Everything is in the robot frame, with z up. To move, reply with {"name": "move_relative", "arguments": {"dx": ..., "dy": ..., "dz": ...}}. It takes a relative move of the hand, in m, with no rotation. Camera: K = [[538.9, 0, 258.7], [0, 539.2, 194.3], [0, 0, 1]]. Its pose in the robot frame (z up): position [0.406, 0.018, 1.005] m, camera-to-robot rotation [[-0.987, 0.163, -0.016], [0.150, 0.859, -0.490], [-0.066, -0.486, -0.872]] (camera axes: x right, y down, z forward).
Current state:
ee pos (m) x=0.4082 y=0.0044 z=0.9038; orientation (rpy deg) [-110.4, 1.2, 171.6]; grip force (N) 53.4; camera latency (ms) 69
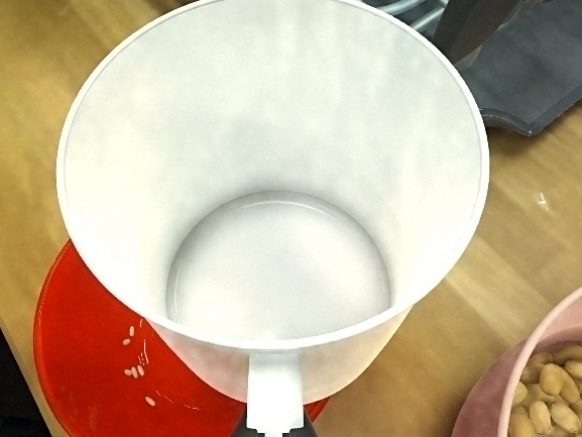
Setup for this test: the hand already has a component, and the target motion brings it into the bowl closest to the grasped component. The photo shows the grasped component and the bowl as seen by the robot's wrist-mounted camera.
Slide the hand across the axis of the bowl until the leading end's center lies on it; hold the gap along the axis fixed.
{"name": "move_relative", "arguments": {"dx": 0.0304, "dy": -0.0080, "dz": 0.0000}}
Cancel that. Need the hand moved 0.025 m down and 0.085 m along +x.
{"name": "move_relative", "arguments": {"dx": 0.0850, "dy": 0.0000, "dz": -0.0250}}
